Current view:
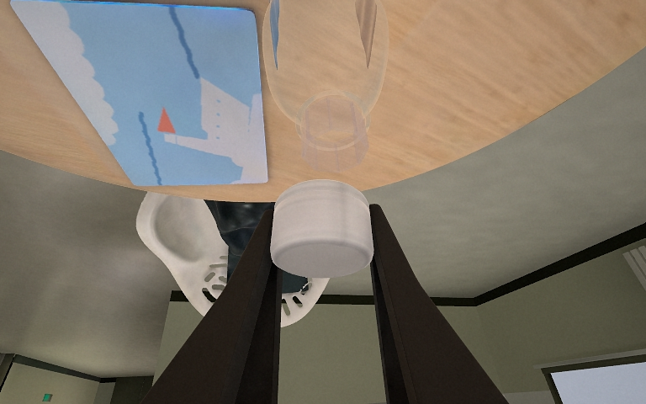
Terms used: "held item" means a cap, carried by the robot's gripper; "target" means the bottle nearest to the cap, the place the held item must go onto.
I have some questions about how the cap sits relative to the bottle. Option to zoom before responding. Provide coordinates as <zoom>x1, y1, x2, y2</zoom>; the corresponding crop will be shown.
<zoom>210, 90, 420, 300</zoom>
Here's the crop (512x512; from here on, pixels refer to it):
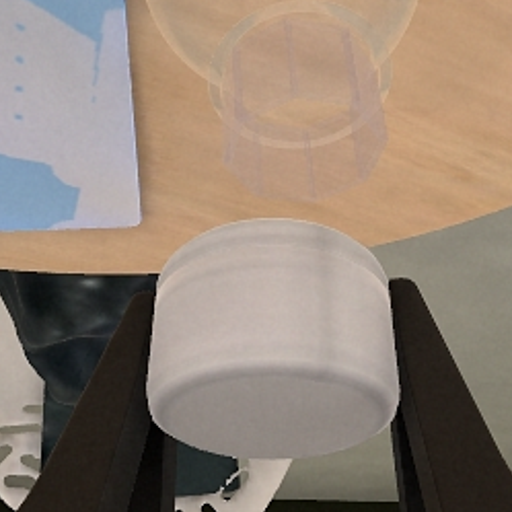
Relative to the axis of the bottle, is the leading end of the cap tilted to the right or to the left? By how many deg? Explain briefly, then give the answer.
Leading end at (272, 278)
20 mm back along its center line: (272, 409)
If it were straight, that would be at (281, 409)
The difference has a component of 8.8 px to the left
At about 7.77 px/mm, that's 8.8 / 7.77 = 1.1 mm
Its back end leans asin(1.1 / 20) = 3° that way, so its leading end points to the right
Answer: 3° right
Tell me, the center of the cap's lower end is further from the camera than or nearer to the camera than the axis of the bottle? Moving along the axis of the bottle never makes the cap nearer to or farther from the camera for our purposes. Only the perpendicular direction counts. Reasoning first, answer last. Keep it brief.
Leading end at (272, 278), bottle at (305, 152)
Gap along the axis ≈ 25.2 mm
Pushed straight on, it lands at (263, 147)
Its miss has a component of 8.6 px nearer to the camera
Scale that way ≈ 4.2 px/mm
Offset = 8.6 / 4.2 = 2.0 mm
Answer: Nearer
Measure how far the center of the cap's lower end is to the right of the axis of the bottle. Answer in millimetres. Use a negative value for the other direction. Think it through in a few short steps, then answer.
Leading end at (272, 278), bottle at (305, 152)
Gap along the axis ≈ 25.2 mm
Pushed straight on, it lands at (263, 147)
Its miss has a component of 40.9 px to the left
Scale that way ≈ 6.16 px/mm
Offset = 40.9 / 6.16 = 6.6 mm
Answer: -6.6
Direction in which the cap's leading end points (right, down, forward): [0.00, -0.84, 0.55]
